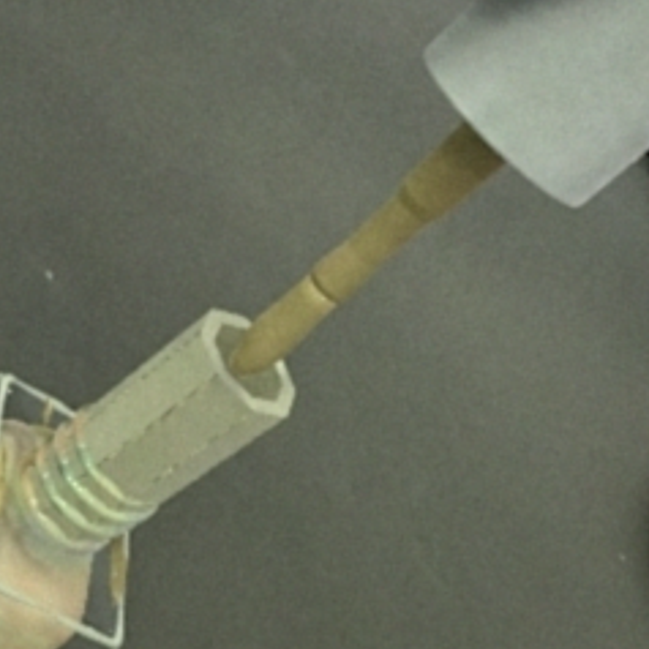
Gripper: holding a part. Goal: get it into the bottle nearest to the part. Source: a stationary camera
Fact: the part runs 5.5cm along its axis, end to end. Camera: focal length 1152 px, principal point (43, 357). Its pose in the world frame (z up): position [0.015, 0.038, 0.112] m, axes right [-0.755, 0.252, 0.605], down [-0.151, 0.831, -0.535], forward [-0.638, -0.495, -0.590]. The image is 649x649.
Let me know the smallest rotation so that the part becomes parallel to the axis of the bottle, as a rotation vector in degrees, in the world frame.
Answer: [-6, 1, 0]

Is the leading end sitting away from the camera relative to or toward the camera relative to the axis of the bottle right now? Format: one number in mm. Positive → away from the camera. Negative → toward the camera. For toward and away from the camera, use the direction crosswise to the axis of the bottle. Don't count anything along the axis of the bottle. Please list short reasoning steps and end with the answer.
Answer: Leading end at (237, 367), bottle at (249, 362)
Gap along the axis ≈ 2.0 mm
Pushed straight in, it lands at (220, 380)
Its miss has a component of 34.3 px toward the camera
Scale that way ≈ 5.83 px/mm
Offset = 34.3 / 5.83 = 5.9 mm
So: -5.9

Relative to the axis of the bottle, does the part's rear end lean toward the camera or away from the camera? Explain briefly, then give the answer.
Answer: If it were straight, the part would be seen about 61° from end-on
It's seen about 65° from end-on
Its rear end leans 65 - 61 = 4° away from the camera, so its leading end points toward the camera
So: Away

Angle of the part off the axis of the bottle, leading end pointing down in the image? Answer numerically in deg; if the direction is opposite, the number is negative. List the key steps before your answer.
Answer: Leading end at (237, 367)
30 mm back along its center line: (535, 96)
If it were straight, that would be at (557, 127)
The difference has a component of 38.4 px up in the image
At about 15.02 px/mm, that's 38.4 / 15.02 = 2.6 mm
Its rear end leans asin(2.6 / 30) = 5° that way, so its leading end points down in the image
So: 5

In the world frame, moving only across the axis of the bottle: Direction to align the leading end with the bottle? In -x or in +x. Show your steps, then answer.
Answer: Move down in the image ≈ 0.2 mm, along [-0.50, 0.87, 0.00]
Move away from the camera ≈ 5.9 mm, along [-0.87, -0.50, 0.00]
x: 0.2 × -0.5 + 5.9 × -0.87 = -5.2 mm
So: -x

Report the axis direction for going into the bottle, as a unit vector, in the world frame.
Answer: [0.00, 0.00, -1.00]

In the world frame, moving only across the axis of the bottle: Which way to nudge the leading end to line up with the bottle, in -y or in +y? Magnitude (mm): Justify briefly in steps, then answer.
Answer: Move down in the image ≈ 0.2 mm, along [-0.50, 0.87, 0.00]
Move away from the camera ≈ 5.9 mm, along [-0.87, -0.50, 0.00]
y: 0.2 × 0.87 + 5.9 × -0.5 = -2.8 mm
So: -y, 2.8 mm

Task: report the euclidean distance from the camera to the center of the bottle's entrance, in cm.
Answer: 10.1 cm

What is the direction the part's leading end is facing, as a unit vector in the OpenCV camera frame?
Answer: [-0.58, 0.62, 0.53]

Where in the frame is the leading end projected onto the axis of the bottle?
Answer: (266, 349)
